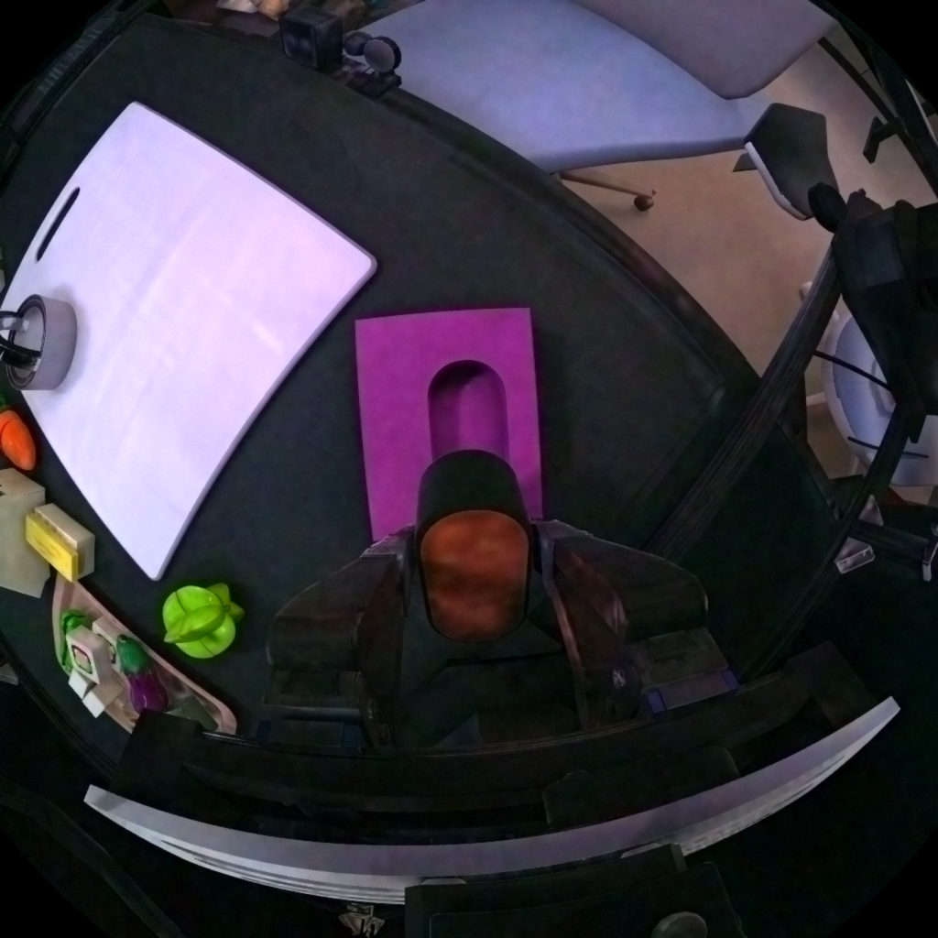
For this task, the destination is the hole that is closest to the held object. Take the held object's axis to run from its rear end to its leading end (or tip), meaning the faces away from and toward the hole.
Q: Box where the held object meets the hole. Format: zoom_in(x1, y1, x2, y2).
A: zoom_in(170, 260, 650, 740)
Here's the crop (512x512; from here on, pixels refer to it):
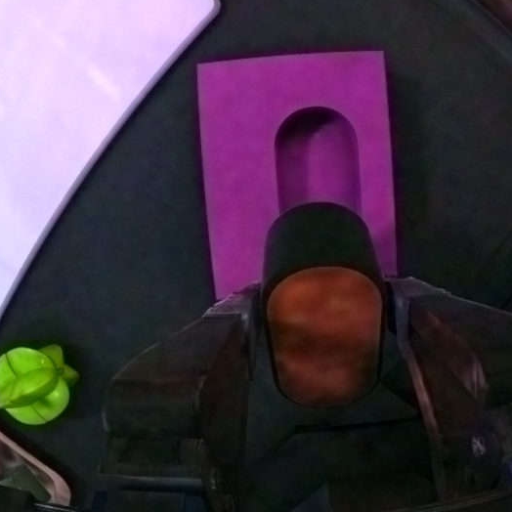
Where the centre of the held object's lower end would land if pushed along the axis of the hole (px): [316, 257]
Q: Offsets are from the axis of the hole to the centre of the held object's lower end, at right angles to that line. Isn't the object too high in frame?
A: No
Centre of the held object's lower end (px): [319, 281]
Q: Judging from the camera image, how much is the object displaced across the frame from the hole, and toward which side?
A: 1 mm toward the left
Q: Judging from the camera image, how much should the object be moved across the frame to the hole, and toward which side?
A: 1 mm toward the right
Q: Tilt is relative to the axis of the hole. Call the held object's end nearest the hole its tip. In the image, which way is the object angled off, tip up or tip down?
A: Tip up
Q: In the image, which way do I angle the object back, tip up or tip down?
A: Tip down
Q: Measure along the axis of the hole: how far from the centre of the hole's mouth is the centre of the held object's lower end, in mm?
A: Unclear when looking along the axis: roughly 37 to 58 mm. A side view would help.
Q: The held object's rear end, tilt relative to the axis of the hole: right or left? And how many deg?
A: 2 degrees right
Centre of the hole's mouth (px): [318, 182]
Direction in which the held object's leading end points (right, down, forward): [-0.06, -0.52, 0.85]
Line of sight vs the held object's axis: 39 degrees
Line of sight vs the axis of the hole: 3 degrees
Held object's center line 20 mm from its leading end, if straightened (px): [322, 297]
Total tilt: 24 degrees
